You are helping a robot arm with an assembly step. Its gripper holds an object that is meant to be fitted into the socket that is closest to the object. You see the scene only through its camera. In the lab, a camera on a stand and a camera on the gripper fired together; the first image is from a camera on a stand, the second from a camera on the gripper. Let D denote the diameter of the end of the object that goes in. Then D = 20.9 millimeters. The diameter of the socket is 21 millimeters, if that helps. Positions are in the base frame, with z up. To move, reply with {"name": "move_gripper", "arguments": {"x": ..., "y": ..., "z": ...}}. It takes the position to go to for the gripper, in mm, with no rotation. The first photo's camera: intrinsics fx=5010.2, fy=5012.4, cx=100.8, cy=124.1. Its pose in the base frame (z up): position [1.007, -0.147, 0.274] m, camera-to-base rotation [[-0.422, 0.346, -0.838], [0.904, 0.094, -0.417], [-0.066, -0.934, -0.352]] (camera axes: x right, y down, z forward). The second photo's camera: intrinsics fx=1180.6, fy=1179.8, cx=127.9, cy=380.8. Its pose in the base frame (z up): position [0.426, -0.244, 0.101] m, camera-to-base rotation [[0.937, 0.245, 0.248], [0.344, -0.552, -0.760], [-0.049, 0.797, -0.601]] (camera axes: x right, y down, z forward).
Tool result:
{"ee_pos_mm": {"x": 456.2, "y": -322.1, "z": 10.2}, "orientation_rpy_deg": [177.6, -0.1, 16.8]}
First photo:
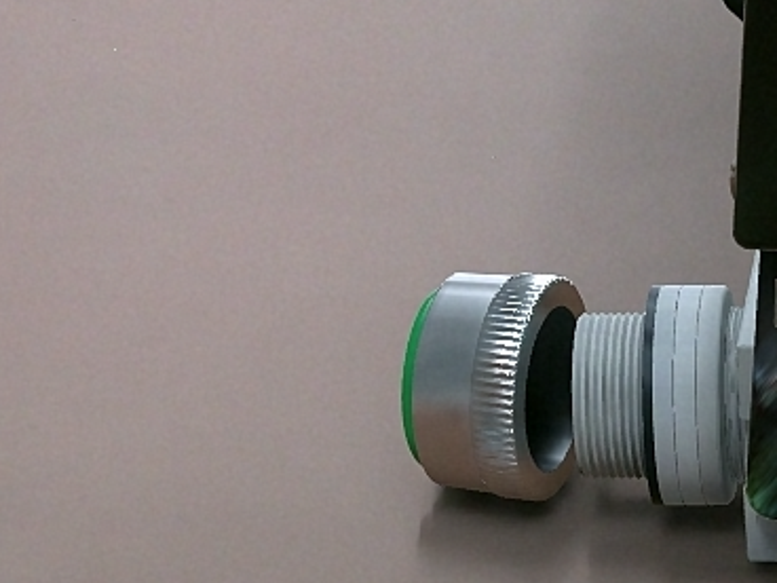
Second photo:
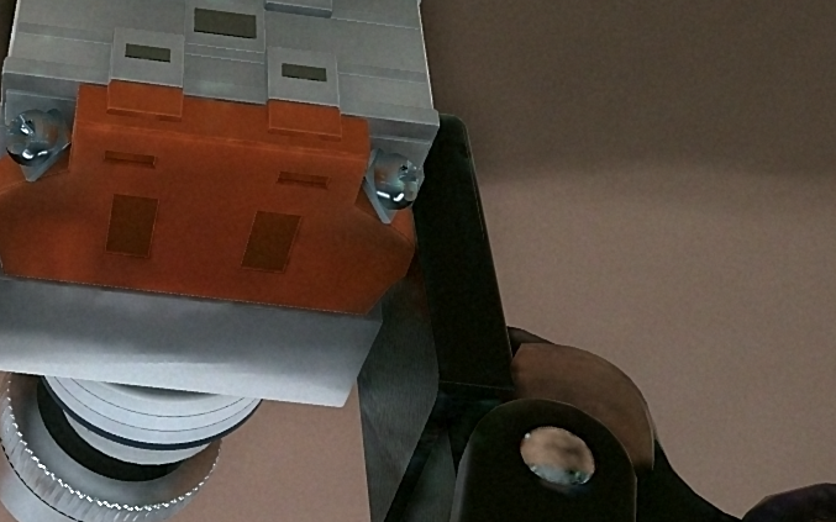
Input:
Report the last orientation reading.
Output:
[177.6, -0.1, 16.8]
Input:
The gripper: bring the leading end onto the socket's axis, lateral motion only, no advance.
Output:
{"name": "move_gripper", "arguments": {"x": 454.5, "y": -322.1, "z": 9.9}}
